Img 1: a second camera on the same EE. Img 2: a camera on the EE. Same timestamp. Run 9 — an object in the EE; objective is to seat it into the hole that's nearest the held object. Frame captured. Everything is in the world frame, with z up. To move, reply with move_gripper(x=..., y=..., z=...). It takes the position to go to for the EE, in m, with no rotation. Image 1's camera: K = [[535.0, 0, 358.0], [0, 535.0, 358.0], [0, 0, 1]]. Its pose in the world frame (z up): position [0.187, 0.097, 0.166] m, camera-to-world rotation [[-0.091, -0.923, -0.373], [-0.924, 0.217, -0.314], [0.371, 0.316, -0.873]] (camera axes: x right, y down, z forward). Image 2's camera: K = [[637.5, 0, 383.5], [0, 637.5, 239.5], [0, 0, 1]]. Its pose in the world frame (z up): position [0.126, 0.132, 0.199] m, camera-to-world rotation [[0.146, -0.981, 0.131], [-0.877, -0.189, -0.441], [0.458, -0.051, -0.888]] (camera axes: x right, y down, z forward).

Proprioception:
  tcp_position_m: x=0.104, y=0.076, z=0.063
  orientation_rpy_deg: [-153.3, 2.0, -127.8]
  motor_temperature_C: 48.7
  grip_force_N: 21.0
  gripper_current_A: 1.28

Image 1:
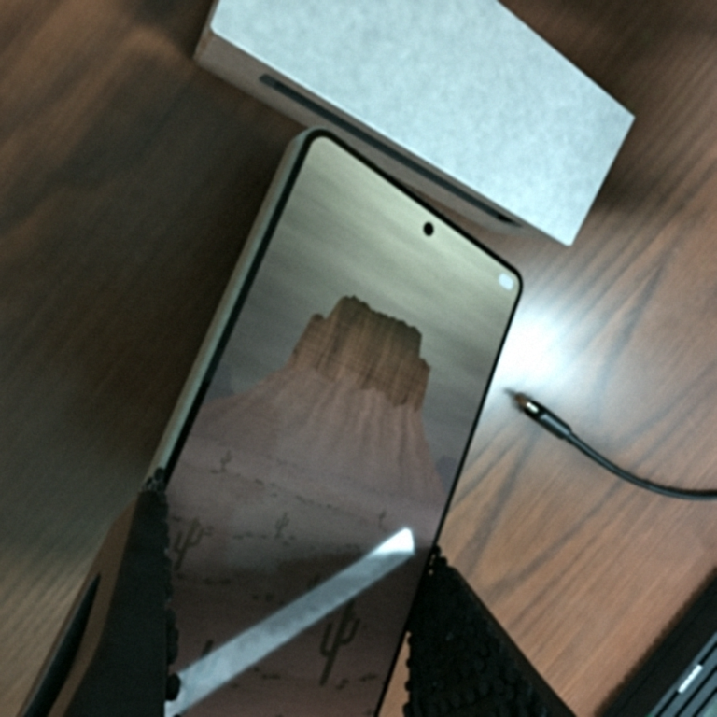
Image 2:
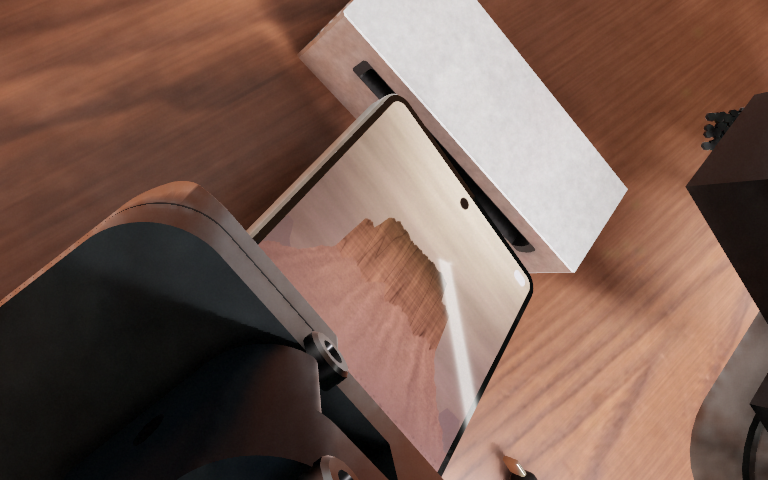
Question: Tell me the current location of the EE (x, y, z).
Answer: x=0.104, y=0.076, z=0.063
